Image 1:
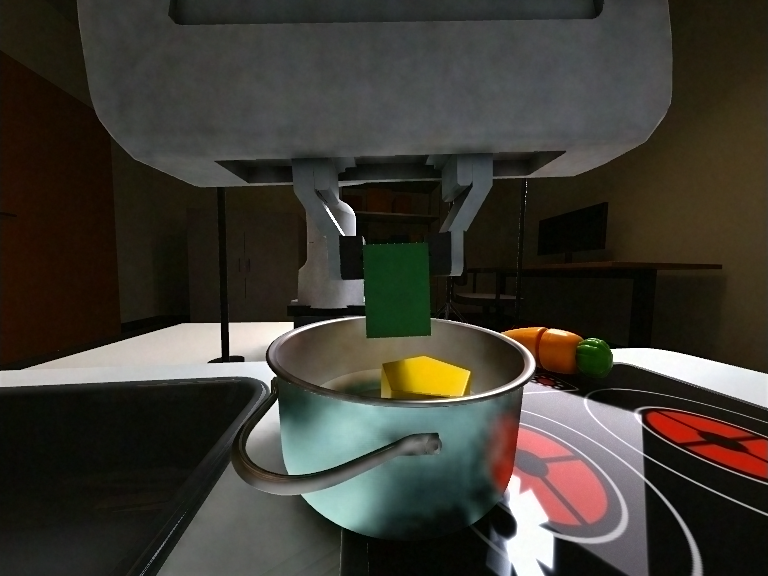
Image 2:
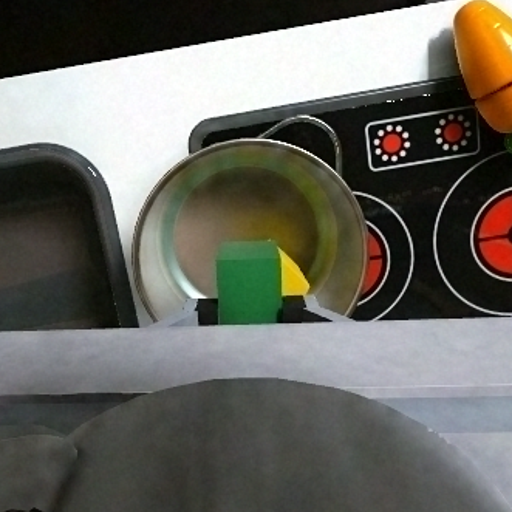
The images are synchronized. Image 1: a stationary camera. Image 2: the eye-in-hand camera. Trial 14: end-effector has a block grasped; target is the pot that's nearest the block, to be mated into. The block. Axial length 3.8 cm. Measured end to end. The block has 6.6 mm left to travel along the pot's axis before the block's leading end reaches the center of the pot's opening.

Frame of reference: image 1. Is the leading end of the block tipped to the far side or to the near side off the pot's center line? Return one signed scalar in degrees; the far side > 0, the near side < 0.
-1
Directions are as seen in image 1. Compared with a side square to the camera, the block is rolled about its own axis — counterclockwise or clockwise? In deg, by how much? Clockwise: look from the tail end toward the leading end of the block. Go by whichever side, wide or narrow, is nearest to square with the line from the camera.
Counterclockwise, 4°
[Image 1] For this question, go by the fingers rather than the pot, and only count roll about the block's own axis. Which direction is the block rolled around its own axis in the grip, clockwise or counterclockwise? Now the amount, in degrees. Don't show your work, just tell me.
0°
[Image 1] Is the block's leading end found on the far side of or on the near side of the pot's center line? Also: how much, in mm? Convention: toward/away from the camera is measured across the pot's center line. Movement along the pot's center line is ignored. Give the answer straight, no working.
Near side, 7 mm
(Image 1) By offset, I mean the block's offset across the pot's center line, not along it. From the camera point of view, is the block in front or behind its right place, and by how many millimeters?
In front, 7 mm
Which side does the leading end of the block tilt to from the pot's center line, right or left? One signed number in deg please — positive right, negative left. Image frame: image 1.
3
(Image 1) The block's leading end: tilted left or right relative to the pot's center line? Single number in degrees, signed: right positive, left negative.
3
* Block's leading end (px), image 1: (395, 327)
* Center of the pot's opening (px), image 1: (396, 336)
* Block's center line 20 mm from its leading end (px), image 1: (394, 286)
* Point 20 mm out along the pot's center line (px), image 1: (397, 298)
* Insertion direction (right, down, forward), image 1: [-0.02, 1.00, 0.06]
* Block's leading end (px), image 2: (249, 278)
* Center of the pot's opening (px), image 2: (251, 260)
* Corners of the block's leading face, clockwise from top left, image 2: (221, 242), (275, 240), (277, 313), (225, 314)
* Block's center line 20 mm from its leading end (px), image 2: (250, 290)
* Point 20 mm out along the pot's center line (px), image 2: (253, 271)
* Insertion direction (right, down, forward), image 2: [-0.01, -0.18, 0.98]
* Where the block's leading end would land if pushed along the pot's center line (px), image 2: (249, 274)
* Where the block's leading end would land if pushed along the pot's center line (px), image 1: (395, 340)
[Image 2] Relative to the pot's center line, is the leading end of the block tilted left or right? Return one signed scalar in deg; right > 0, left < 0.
3
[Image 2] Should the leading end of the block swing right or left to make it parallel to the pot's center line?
Left
